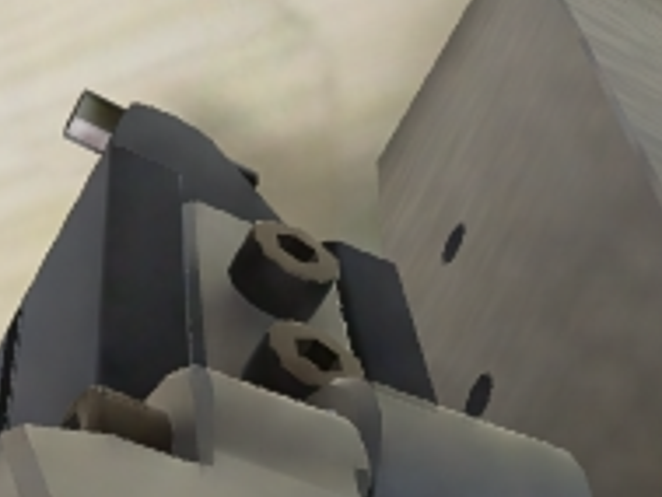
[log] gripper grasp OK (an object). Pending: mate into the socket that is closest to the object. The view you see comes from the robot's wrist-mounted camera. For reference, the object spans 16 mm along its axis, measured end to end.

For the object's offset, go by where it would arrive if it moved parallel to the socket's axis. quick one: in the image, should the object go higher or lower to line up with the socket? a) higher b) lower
b
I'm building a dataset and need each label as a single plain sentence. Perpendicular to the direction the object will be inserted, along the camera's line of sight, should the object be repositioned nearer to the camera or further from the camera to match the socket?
It should be repositioned further from the camera.
